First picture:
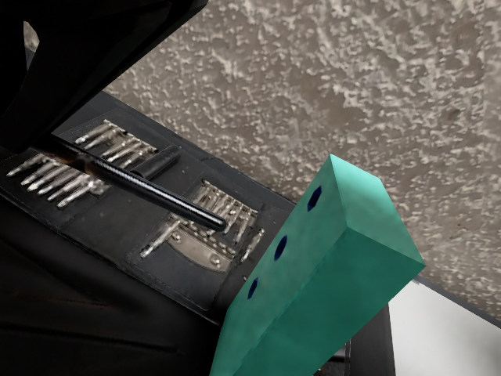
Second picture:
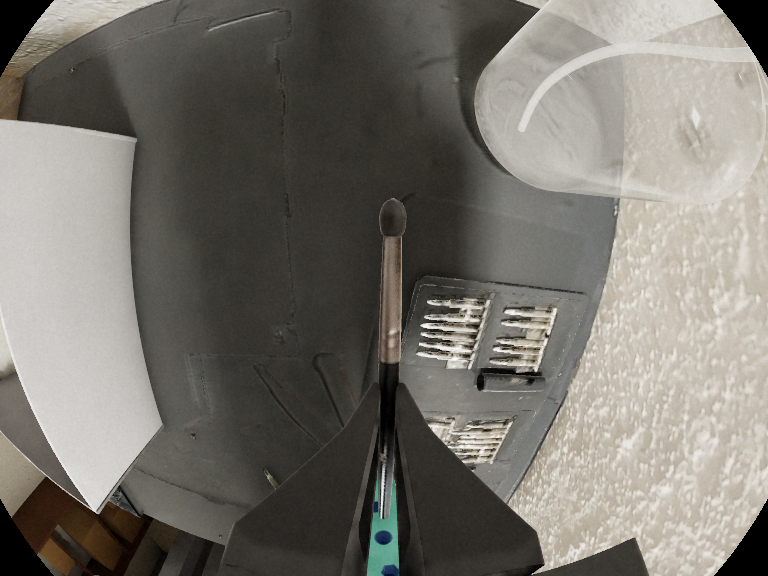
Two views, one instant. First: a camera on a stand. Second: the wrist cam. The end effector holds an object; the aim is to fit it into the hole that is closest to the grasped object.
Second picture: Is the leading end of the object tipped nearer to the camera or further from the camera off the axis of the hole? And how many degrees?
nearer, 1.0 degrees
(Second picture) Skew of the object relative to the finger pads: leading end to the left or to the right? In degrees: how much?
left, 0.4 degrees
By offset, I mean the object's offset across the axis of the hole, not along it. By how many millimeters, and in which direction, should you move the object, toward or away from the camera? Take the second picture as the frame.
2.5 mm toward the camera
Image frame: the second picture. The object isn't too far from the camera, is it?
Yes, it is.
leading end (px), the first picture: (226, 227)
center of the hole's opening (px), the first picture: (280, 247)
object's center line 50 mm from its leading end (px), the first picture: (94, 166)
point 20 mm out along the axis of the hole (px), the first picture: (229, 223)
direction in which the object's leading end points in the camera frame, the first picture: [0.90, 0.43, 0.07]
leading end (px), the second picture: (383, 517)
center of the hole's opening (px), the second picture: (383, 537)
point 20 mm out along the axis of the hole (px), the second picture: (383, 521)
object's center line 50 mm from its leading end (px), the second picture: (386, 456)
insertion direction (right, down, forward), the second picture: [-0.01, 0.96, 0.27]
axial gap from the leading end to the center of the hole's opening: 20.4 mm
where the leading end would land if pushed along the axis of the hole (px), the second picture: (383, 533)
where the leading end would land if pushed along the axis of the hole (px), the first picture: (277, 251)
